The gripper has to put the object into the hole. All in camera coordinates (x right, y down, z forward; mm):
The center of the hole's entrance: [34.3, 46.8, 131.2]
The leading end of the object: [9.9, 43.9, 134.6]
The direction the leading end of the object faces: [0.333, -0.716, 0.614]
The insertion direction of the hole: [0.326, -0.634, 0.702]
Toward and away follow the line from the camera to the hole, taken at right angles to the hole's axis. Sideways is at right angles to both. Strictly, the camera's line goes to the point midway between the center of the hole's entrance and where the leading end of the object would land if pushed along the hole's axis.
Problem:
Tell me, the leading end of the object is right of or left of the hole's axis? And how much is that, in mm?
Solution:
left, 25 mm
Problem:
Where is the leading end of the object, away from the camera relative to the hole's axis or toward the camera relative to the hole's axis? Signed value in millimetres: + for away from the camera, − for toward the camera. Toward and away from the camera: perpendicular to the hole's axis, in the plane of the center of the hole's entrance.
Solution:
0
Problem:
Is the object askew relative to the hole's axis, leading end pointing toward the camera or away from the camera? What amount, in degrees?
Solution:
toward, 6.9 degrees
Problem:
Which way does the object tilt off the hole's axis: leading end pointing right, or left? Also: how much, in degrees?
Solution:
right, 0.5 degrees
